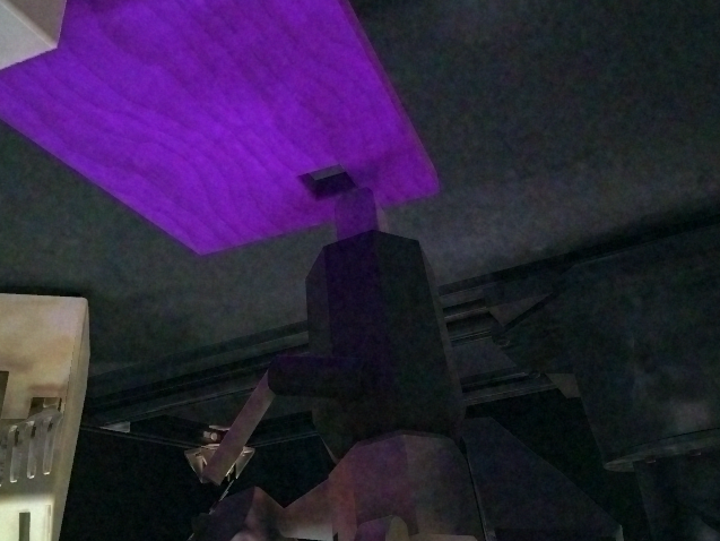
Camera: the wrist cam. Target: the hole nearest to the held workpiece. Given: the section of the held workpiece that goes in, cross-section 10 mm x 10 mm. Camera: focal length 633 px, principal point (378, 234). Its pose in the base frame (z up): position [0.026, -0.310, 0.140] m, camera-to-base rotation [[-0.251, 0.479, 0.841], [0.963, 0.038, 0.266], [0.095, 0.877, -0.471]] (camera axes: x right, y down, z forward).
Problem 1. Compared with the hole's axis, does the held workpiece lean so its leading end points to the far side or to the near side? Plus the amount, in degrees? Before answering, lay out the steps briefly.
If it were straight, the held workpiece would be seen about 59° from end-on
It's seen about 43° from end-on
Its rear end leans 59 - 43 = 16° to the near side, so its leading end points to the far side
Answer: 16 deg to the far side

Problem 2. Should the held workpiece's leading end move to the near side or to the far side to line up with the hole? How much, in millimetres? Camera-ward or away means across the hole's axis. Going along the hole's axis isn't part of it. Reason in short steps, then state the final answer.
Leading end at (359, 200), hole at (327, 183)
Gap along the axis ≈ 6.0 mm
Pushed straight in, it lands at (357, 180)
Its miss has a component of 0.9 px to the near side
Scale that way ≈ 2.2 px/mm
Offset = 0.9 / 2.2 = 0.4 mm
Answer: 0.4 mm to the far side

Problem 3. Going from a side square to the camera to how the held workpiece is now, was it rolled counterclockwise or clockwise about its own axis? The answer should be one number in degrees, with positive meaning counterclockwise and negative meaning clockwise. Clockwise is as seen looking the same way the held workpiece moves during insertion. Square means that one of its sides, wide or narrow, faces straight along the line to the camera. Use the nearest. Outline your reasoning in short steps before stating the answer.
Across its leading end, its midline runs from (343, 206) to (374, 195)
Square to the camera, that would run from (342, 203) to (375, 198)
So it's rolled about 15° counterclockwise
Answer: 15

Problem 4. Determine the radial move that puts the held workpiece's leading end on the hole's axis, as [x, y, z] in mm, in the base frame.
[2.2, -7.1, 0.0]

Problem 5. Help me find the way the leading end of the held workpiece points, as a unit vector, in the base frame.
[0.28, 0.04, -0.96]

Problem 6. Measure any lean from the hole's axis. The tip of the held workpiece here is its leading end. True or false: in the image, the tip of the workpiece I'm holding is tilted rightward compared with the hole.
False

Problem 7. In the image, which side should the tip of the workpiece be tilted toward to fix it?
Right

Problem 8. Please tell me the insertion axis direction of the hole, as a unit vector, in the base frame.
[0.00, 0.00, -1.00]

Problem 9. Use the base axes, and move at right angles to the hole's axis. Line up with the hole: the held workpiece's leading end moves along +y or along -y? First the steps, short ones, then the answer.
Move right ≈ -7.4 mm, along [-0.25, 0.97, 0.00]
Move to the far side ≈ 0.4 mm, along [0.97, 0.25, 0.00]
y: -7.4 × 0.97 + 0.4 × 0.25 = -7.1 mm
Answer: -y
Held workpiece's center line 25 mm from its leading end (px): (370, 277)
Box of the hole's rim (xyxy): [295, 165, 357, 200]
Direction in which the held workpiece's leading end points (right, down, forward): [-0.12, -0.71, 0.70]
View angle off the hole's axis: 57 deg
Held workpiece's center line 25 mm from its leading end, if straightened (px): (367, 294)
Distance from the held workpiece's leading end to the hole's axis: 7.4 mm
